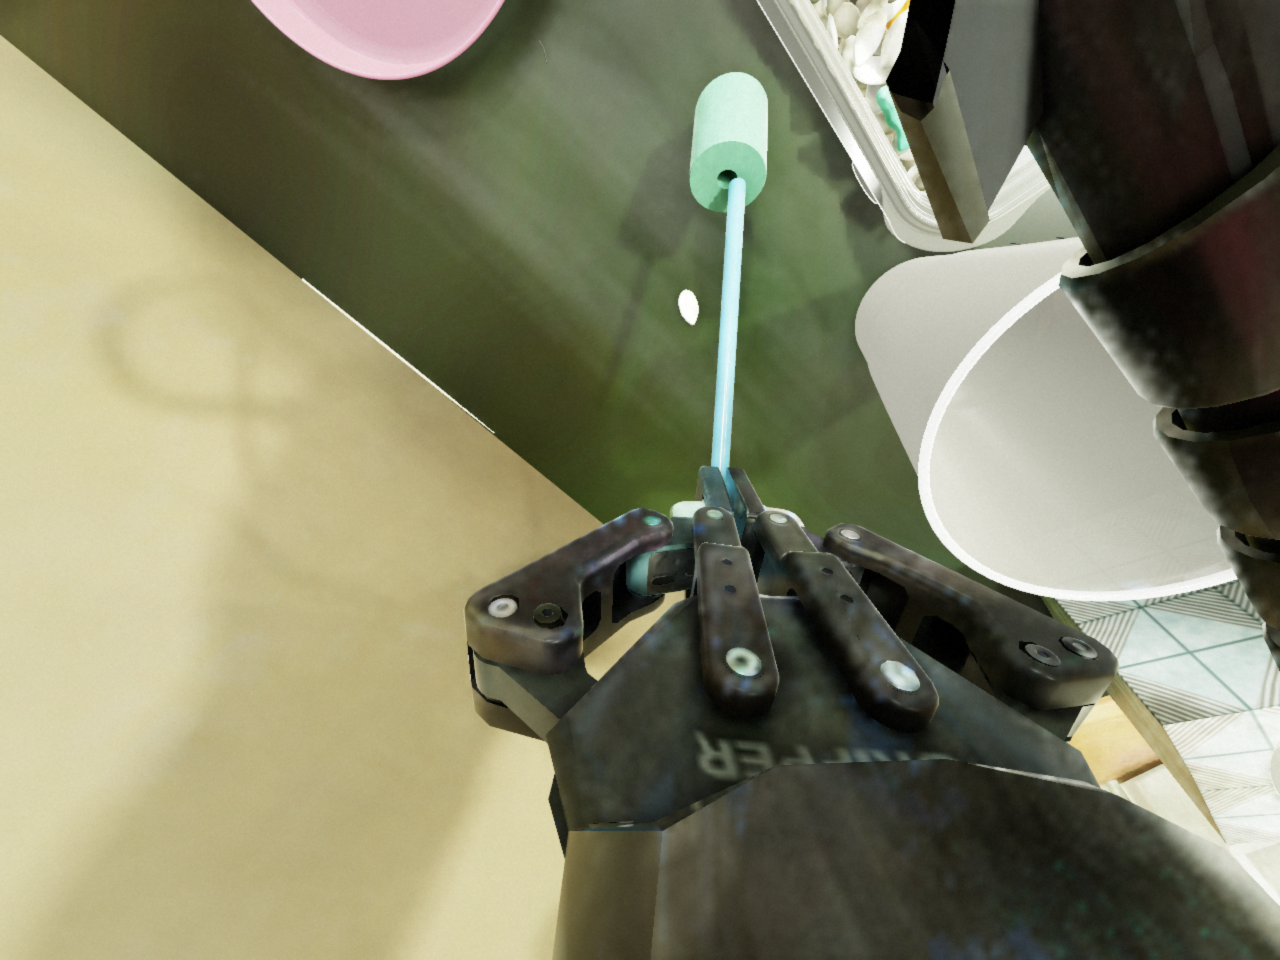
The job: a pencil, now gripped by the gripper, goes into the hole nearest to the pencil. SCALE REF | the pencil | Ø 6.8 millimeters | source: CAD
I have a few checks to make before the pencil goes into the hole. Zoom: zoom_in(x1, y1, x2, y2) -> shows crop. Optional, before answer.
zoom_in(690, 140, 810, 260)
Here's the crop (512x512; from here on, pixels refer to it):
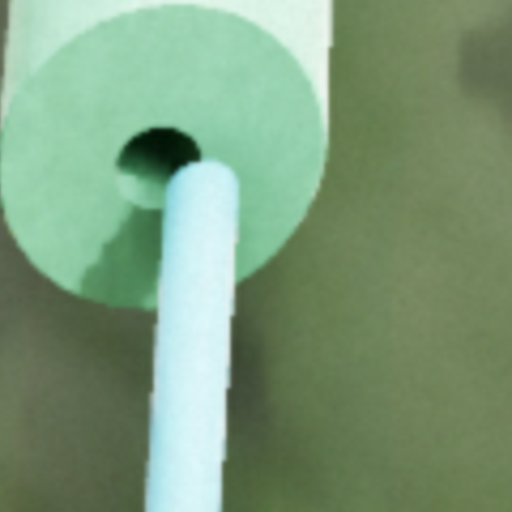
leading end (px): (202, 182)
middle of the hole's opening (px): (158, 168)
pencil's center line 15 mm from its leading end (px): (193, 328)
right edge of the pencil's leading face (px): (239, 180)
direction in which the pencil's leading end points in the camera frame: [0.08, -0.99, 0.10]
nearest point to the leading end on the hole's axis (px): (157, 184)
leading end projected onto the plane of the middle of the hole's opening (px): (203, 165)

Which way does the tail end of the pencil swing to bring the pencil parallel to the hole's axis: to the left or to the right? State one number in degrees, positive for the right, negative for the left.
1

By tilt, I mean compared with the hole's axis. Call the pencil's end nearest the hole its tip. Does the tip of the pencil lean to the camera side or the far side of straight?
It leans to the camera side, by 12°.

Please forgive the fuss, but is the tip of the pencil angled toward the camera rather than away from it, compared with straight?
Yes
